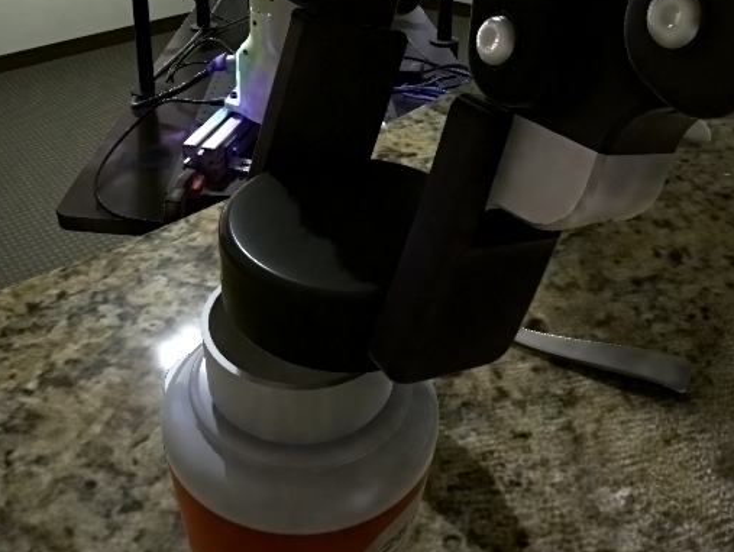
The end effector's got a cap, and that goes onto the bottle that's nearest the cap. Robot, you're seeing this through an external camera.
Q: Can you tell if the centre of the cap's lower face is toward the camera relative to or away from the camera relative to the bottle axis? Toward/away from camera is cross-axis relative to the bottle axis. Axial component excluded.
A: Away
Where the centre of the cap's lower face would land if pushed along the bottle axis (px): [345, 299]
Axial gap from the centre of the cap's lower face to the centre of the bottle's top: 3 mm
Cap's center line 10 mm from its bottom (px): [349, 237]
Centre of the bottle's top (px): [300, 317]
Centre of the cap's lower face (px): [346, 286]
